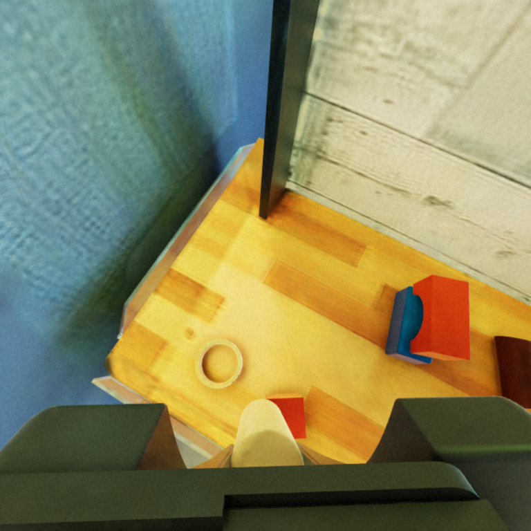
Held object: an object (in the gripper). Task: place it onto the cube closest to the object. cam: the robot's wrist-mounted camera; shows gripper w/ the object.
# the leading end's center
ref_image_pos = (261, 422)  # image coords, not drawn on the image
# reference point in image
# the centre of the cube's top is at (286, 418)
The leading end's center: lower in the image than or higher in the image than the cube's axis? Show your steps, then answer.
Leading end at (261, 422), cube at (286, 418)
Gap along the axis ≈ 25.4 mm
Pushed straight on, it lands at (261, 415)
Its miss has a component of 2.9 px up in the image
Scale that way ≈ 1.48 px/mm
Offset = 2.9 / 1.48 = 2.0 mm
=> higher
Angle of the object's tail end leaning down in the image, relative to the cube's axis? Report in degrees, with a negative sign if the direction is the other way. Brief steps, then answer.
Leading end at (261, 422)
50 mm back along its center line: (264, 443)
If it were straight, that would be at (263, 441)
The difference has a component of 2.1 px down in the image
At about 2.26 px/mm, that's 2.1 / 2.26 = 0.9 mm
Its tail end leans asin(0.9 / 50) = 1° that way, so its leading end points up in the image
=> 1
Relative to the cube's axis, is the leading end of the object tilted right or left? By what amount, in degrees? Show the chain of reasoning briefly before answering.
Leading end at (261, 422)
50 mm back along its center line: (264, 443)
If it were straight, that would be at (263, 441)
The difference has a component of 0.9 px right
At about 1.97 px/mm, that's 0.9 / 1.97 = 0.5 mm
Its tail end leans asin(0.5 / 50) = 1° that way, so its leading end points left
=> left, 1 deg
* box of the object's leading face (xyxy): [240, 398, 283, 446]
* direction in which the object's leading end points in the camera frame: [-0.04, 0.30, 0.95]
